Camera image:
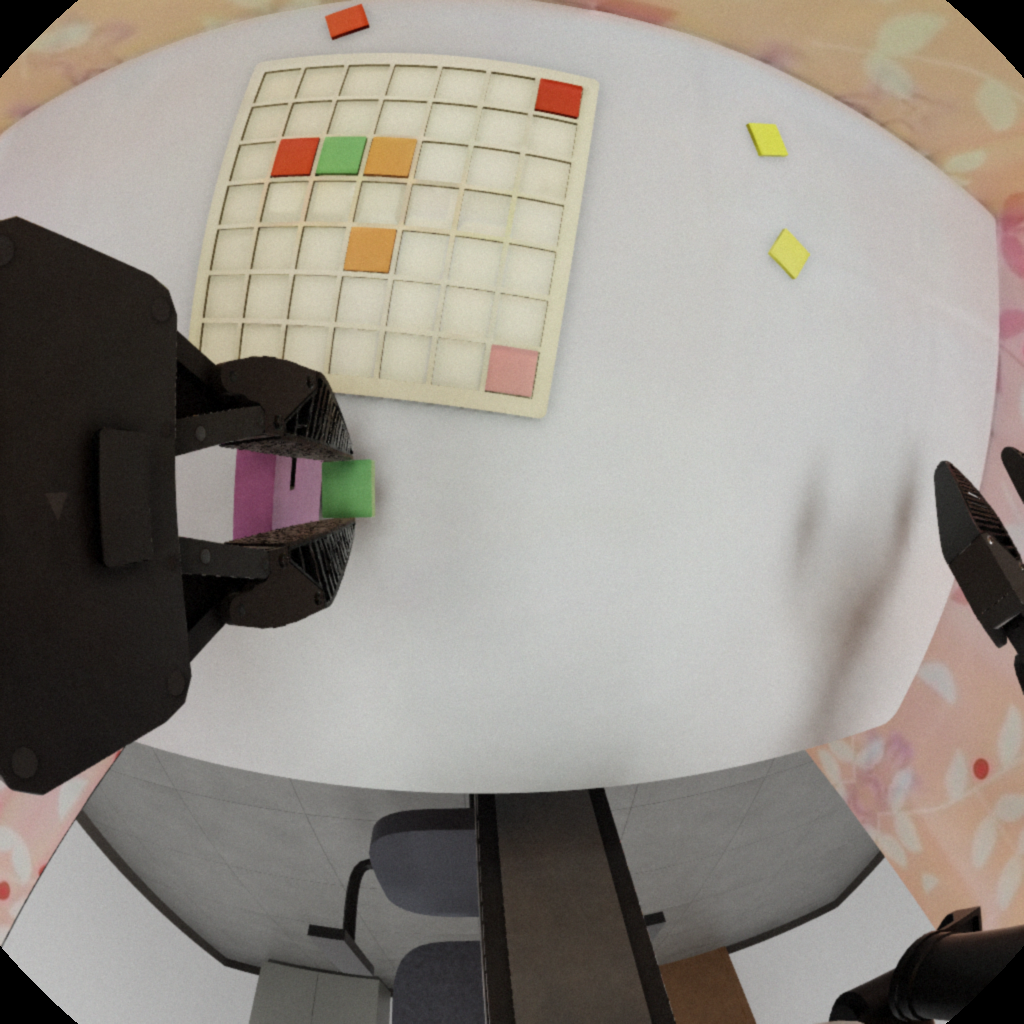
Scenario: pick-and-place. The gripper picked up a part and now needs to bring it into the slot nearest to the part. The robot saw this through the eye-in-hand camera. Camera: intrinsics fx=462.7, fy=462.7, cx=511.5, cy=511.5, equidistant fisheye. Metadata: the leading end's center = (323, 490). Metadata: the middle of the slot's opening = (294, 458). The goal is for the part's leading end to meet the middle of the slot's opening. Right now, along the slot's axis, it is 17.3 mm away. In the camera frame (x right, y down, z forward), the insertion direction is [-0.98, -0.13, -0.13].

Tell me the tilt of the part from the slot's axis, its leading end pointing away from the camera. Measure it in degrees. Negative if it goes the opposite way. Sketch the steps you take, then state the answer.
If it were straight, the part would be seen about 74° from end-on
It's seen about 60° from end-on
Its tail end leans 74 - 60 = 14° towards the camera, so its leading end points away from the camera
Answer: 14
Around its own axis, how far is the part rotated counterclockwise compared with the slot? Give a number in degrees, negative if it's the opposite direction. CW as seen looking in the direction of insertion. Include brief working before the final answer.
Across its leading end, its midline runs from (323, 462) to (324, 517)
Matched to the slot, that would run from (321, 462) to (326, 517)
So it's rolled about 8° clockwise
Answer: -8
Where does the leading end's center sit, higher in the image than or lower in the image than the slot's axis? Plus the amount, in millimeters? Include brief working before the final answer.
Leading end at (323, 490), slot at (294, 458)
Gap along the axis ≈ 17.3 mm
Pushed straight in, it lands at (289, 485)
Its miss has a component of 27.6 px down in the image
Scale that way ≈ 2.15 px/mm
Offset = 27.6 / 2.15 = 12.8 mm
Answer: lower, 12.8 mm
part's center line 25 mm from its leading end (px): (372, 488)
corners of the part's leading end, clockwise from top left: (321, 462), (325, 462), (326, 517), (322, 517)
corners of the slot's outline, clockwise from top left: (295, 429), (299, 429), (294, 486), (290, 488)
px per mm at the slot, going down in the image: 2.1
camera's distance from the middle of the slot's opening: 22.5 cm
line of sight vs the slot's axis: 70°
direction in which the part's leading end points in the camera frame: [-0.99, 0.02, 0.12]
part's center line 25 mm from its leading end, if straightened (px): (376, 496)
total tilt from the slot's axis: 16°
